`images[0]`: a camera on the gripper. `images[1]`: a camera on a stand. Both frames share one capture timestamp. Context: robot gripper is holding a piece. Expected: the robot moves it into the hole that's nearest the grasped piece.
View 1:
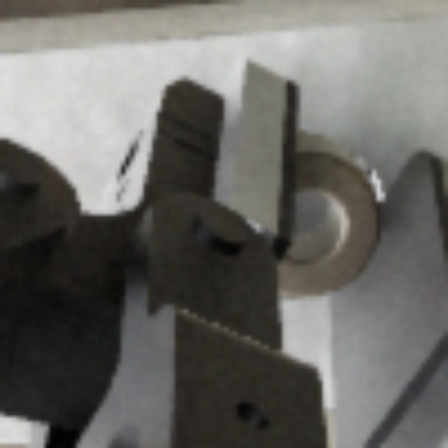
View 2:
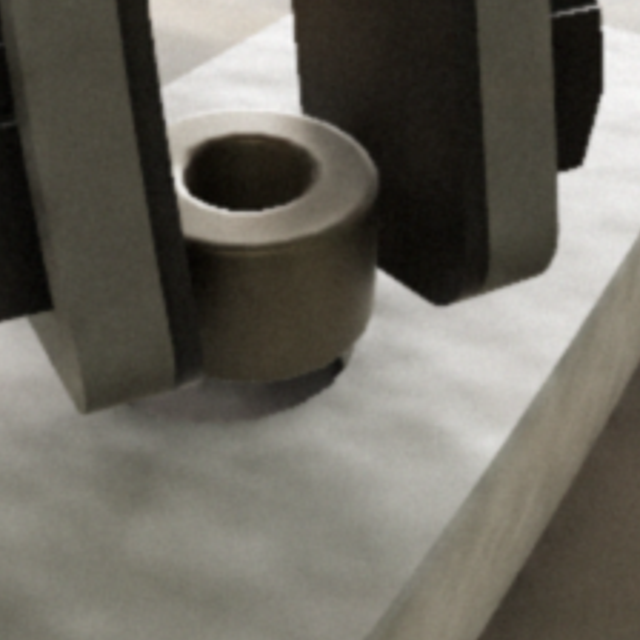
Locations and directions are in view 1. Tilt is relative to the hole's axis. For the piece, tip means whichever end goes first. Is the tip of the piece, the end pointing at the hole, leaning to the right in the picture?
No
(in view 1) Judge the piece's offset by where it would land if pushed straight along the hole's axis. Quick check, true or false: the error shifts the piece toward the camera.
True
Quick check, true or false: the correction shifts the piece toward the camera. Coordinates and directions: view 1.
False
